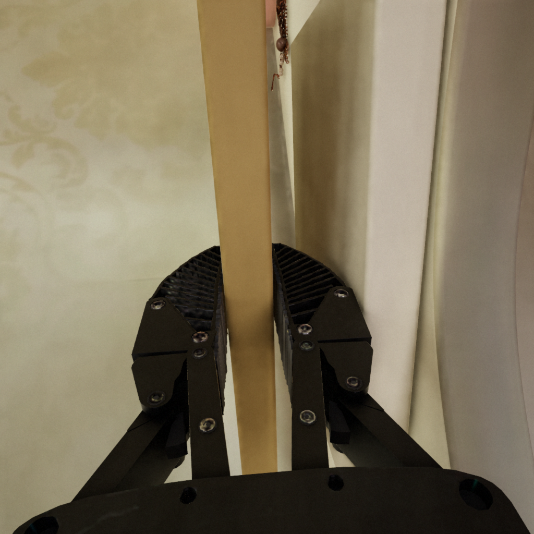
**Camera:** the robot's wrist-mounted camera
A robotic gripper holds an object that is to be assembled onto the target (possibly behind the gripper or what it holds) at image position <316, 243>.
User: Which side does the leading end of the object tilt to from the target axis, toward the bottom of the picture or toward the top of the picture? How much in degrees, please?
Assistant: down, 0.7°
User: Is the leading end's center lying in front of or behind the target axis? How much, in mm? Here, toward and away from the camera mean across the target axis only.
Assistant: Can't tell exactly from this view: probably between 5.0 mm behind and 17.0 mm behind. A closer look or another angle would help.
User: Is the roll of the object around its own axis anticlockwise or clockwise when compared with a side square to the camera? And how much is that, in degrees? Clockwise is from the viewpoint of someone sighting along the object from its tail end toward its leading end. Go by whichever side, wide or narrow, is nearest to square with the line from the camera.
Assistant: clockwise, 22.8°
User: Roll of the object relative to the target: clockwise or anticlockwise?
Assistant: clockwise
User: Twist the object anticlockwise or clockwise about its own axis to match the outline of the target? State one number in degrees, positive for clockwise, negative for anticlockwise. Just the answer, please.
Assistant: -9.2
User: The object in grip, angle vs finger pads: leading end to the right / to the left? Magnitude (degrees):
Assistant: right, 89.9°
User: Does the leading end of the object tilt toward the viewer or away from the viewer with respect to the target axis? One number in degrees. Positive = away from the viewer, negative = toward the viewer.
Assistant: -0.9
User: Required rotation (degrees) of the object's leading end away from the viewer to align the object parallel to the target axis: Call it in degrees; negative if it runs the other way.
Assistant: +0.9
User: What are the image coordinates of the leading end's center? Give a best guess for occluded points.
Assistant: (261, 229)
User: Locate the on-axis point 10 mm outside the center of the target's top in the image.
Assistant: (297, 245)
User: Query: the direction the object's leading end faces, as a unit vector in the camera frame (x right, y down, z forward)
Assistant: [1.00, -0.06, 0.05]
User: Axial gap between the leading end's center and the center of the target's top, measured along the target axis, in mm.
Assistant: 27.5 mm
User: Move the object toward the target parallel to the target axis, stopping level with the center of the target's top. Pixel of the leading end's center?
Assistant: (311, 225)
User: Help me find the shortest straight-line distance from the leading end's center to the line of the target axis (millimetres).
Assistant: 16.3 mm
